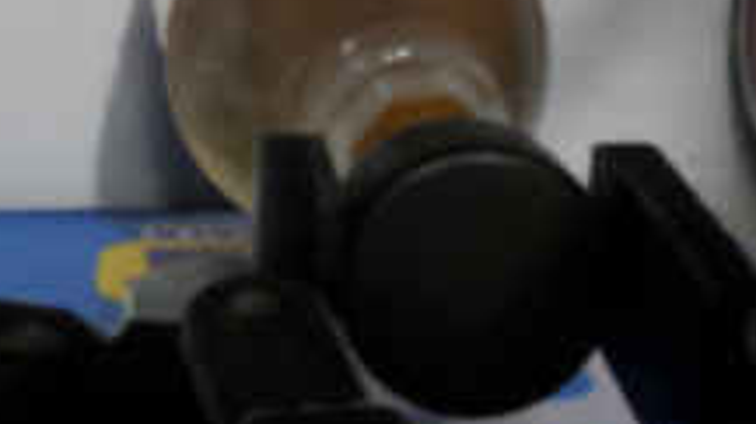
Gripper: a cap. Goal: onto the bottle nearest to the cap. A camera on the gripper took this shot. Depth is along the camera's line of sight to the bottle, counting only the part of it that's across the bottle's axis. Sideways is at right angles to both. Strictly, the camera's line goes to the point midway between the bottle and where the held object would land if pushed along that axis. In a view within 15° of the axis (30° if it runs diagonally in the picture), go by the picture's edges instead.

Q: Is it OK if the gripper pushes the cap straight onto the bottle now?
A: No. Swing the cap's tail end 5 degrees away from the camera, pivoting on its leading end. Shift the cap 1.7 mm right and 3.0 mm away from the camera. Then push it straight on.
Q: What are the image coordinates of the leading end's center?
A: (455, 248)
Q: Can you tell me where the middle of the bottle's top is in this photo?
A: (429, 173)
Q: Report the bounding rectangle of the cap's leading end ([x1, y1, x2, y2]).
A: [321, 114, 589, 380]
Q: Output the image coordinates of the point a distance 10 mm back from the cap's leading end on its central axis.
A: (472, 275)
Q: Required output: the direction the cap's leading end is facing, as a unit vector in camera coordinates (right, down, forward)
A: [-0.04, -0.07, 1.00]
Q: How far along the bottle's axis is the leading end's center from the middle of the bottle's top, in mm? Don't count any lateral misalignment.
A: 32.1 mm
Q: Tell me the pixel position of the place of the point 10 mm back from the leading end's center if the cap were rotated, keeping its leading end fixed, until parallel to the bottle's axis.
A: (474, 283)
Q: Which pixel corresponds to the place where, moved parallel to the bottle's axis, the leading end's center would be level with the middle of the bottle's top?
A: (407, 161)
